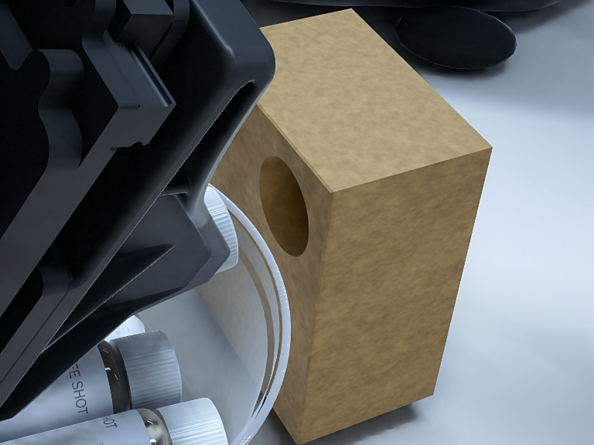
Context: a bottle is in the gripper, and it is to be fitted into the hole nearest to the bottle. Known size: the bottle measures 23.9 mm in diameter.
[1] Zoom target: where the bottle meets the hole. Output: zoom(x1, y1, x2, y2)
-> zoom(180, 130, 370, 320)
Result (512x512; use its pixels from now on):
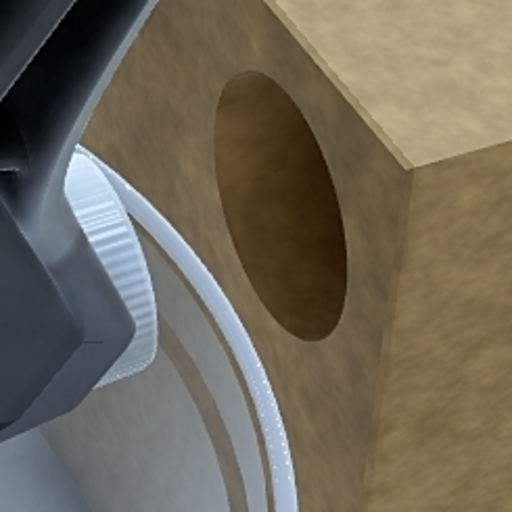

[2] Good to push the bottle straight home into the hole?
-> Not yet. Swing the bottle's rear end 3° up in the image and 4° closer to the camera, pivoting on its leading end. Move the bottle 1.7 mm closer to the camera. Then push it straight in.

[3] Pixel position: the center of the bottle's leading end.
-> (112, 258)

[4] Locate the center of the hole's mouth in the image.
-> (278, 206)

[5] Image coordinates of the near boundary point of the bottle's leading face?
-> (145, 250)

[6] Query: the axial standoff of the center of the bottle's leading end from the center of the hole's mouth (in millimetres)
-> 16.6

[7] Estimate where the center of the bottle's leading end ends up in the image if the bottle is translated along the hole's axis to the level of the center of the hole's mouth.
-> (273, 213)
